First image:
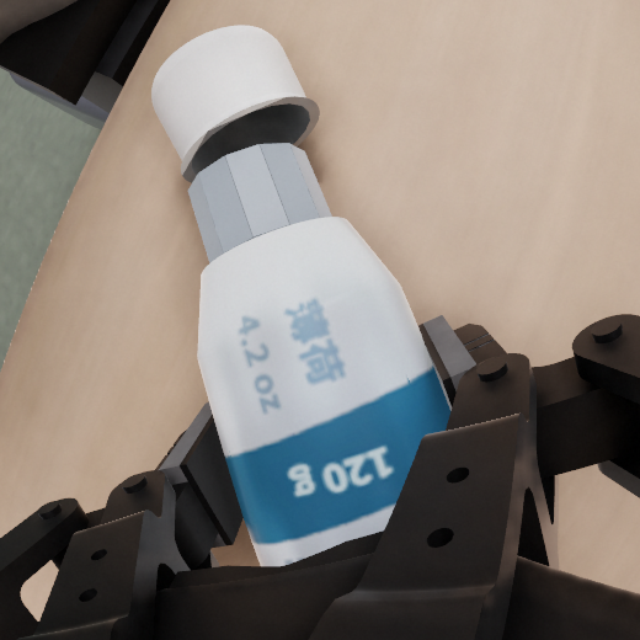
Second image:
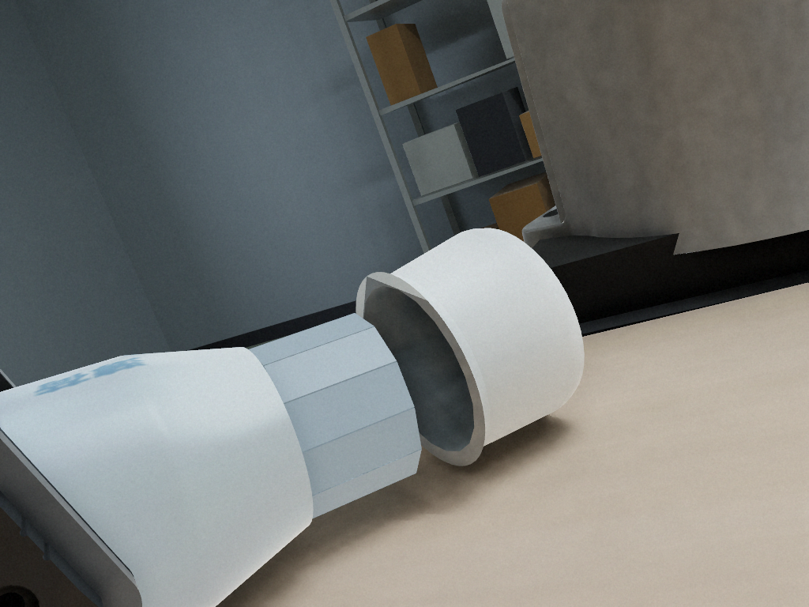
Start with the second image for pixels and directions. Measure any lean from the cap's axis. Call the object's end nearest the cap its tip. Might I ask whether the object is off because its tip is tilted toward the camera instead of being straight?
Yes
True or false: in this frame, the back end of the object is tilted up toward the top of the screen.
True
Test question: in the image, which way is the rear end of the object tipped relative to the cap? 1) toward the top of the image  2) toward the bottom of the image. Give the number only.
1
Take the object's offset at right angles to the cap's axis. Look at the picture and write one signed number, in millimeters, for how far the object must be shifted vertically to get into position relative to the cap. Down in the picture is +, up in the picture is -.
-0.8 mm
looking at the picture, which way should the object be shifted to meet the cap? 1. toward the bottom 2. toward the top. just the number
2
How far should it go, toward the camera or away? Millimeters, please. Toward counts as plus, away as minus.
+5.7 mm
